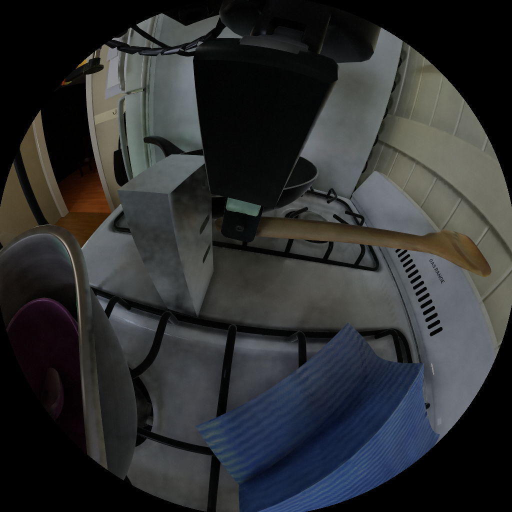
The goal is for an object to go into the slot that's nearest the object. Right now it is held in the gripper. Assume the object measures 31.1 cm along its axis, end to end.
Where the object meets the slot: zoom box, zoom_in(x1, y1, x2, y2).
zoom_in(170, 180, 290, 300)
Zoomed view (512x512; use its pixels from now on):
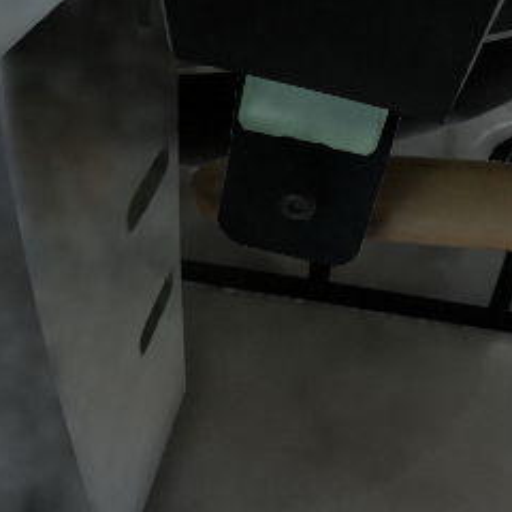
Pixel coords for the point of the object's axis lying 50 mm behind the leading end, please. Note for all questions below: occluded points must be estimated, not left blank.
(486, 200)
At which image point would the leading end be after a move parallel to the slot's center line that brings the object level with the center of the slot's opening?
(148, 179)
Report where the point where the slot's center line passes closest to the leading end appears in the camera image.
(195, 195)
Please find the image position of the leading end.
(195, 187)
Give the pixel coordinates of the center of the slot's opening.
(148, 186)
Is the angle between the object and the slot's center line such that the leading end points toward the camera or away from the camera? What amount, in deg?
away, 7°
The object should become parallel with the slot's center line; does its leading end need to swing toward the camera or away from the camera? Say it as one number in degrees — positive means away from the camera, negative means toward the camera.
-7
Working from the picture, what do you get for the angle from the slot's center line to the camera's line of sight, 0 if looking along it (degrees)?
73°
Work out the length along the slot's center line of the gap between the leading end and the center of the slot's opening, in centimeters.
0.9 cm
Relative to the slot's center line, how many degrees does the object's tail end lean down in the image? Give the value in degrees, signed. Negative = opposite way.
-8
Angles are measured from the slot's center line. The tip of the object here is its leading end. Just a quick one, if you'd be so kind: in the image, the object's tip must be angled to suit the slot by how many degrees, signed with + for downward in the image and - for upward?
-8°
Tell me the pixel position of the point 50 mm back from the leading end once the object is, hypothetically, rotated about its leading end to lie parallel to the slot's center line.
(477, 243)
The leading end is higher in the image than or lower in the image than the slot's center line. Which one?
higher
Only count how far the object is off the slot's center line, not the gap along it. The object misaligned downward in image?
No
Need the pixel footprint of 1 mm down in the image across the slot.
5.6
